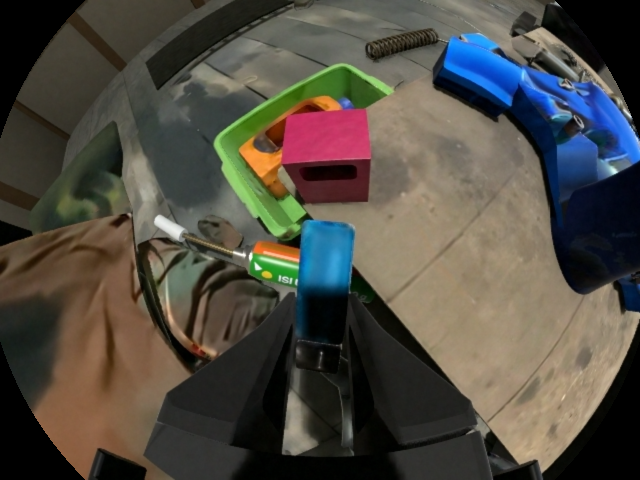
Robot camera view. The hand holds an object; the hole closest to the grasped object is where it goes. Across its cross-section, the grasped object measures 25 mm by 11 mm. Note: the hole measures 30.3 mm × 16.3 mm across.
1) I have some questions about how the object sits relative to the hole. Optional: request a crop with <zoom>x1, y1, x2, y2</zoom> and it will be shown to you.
<zoom>140, 120, 480, 460</zoom>
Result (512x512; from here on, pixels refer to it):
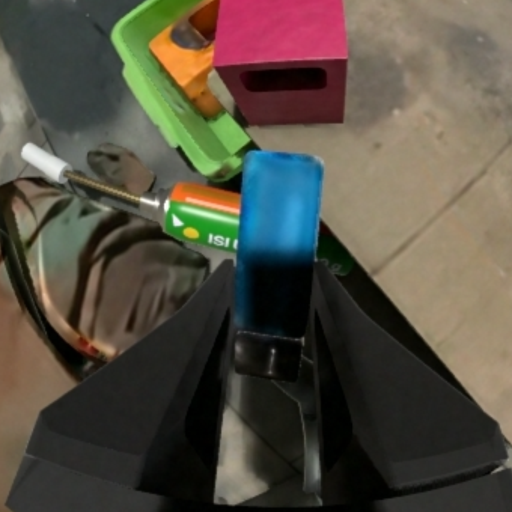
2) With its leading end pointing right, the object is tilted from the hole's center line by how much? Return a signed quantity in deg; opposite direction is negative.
4
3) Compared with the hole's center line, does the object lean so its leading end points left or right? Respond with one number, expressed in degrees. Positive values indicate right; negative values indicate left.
4
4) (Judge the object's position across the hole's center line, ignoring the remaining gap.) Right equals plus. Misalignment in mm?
0.9 mm
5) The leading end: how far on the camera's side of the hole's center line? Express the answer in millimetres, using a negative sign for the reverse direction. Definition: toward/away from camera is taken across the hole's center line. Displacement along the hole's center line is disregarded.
3.7
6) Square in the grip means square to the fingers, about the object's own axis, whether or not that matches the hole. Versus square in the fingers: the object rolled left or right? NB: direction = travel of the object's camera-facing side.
left
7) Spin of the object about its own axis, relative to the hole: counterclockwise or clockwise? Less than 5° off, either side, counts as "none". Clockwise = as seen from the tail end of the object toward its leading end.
none
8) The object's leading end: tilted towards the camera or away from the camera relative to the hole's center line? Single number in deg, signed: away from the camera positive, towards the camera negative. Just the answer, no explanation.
-13
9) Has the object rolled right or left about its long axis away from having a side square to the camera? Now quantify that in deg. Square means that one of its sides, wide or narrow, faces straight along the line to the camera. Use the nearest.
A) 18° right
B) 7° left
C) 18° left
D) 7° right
B
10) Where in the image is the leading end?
(285, 153)
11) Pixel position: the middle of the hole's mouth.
(284, 80)
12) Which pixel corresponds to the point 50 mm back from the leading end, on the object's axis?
(271, 305)
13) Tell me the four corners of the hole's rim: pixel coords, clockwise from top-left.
(236, 71), (326, 66), (327, 89), (247, 92)
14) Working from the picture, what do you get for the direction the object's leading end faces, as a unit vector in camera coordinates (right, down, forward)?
[0.09, -1.00, -0.01]
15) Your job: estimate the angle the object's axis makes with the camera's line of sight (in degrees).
86°
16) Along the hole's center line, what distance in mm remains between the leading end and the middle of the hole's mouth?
28.1 mm
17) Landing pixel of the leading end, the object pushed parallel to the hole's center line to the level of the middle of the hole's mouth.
(286, 75)
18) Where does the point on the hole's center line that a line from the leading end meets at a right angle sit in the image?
(282, 156)
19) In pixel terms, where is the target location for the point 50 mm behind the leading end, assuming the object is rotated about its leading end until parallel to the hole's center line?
(282, 314)
